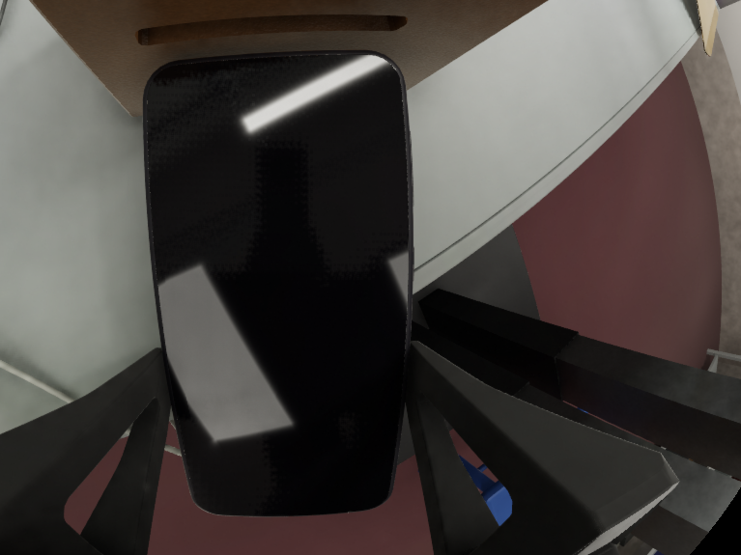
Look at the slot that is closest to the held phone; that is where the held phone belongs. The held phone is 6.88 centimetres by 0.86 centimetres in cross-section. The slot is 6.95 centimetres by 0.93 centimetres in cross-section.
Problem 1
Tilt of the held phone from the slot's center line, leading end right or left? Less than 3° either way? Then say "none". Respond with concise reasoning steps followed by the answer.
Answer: Leading end at (272, 54)
50 mm back along its center line: (281, 249)
If it were straight, that would be at (299, 249)
The difference has a component of 18.5 px left
At about 4.03 px/mm, that's 18.5 / 4.03 = 4.6 mm
Its rear end leans asin(4.6 / 50) = 5° that way, so its leading end points right
=> Right
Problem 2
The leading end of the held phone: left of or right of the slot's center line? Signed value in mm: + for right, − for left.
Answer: -2.9
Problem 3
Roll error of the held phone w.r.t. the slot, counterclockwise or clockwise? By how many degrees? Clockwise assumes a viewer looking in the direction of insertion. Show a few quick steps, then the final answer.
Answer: Across its leading end, its midline runs from (163, 63) to (382, 52)
Matched to the slot, that would run from (159, 57) to (376, 57)
So it's rolled about 10° counterclockwise
=> 10° counterclockwise
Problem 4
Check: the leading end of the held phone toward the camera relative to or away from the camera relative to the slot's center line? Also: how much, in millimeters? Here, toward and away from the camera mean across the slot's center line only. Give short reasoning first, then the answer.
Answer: Leading end at (272, 54), slot at (279, 24)
Gap along the axis ≈ 4.8 mm
Pushed straight in, it lands at (270, 37)
Its miss has a component of 11.9 px away from the camera
Scale that way ≈ 1.67 px/mm
Offset = 11.9 / 1.67 = 7.1 mm
=> 7.1 mm away
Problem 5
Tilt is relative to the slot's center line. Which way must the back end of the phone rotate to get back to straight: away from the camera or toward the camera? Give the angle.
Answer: Toward the camera, 4°
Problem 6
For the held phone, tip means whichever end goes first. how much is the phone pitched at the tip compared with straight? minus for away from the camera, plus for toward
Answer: +4°
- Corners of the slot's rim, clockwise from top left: (132, 30), (413, 16), (398, 31), (140, 46)
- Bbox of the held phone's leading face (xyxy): [159, 47, 386, 67]
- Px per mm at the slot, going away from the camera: 1.8
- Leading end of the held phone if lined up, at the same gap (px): (282, 41)
